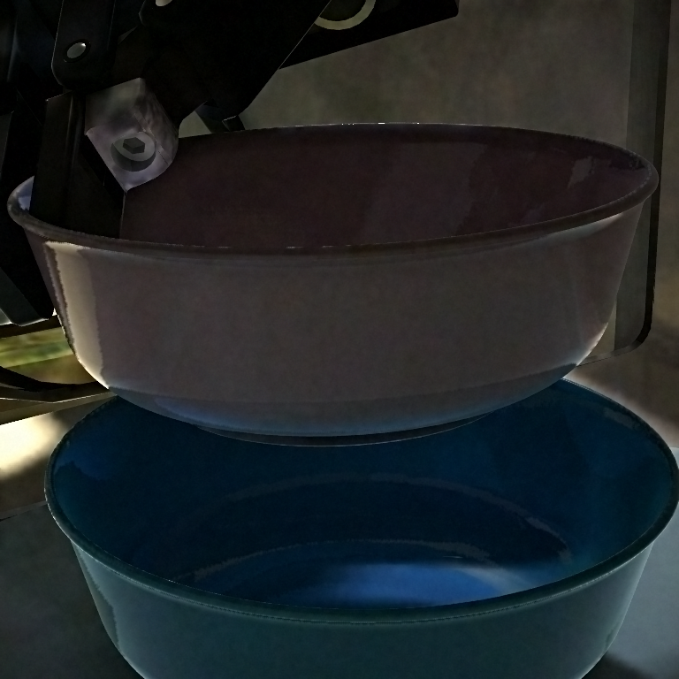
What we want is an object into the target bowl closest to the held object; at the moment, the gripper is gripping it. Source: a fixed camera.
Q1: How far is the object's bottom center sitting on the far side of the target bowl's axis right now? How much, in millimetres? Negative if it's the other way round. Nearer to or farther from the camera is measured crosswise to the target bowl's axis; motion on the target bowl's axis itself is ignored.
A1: 7.9

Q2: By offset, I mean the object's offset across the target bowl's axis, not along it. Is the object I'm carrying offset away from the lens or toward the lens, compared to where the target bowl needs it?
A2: It's offset away from the lens.

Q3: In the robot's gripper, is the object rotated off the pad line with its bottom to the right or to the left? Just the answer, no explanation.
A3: left

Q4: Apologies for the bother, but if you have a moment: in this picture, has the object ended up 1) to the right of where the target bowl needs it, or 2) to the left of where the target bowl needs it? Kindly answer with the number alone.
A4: 2

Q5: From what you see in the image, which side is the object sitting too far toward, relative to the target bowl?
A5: The left

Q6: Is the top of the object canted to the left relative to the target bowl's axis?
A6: yes

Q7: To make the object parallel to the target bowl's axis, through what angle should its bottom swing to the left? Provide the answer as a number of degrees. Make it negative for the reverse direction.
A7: 2.4

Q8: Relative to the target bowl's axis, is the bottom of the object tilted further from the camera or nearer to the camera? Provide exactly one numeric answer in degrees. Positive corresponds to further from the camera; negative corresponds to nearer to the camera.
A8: -4.1

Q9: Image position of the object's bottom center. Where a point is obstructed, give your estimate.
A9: (341, 388)

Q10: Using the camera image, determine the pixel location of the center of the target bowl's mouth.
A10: (360, 459)

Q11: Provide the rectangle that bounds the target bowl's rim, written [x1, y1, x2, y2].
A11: [56, 352, 667, 608]

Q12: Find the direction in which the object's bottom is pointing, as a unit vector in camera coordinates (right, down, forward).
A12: [0.04, 0.96, 0.28]

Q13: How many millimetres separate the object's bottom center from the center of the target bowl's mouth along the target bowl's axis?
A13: 10.9 mm

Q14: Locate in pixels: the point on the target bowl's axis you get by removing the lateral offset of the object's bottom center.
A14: (361, 405)

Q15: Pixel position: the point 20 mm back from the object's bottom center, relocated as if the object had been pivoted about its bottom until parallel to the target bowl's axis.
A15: (341, 287)

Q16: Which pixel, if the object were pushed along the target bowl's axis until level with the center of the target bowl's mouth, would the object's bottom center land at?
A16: (341, 442)

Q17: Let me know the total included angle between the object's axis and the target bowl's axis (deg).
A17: 4.8
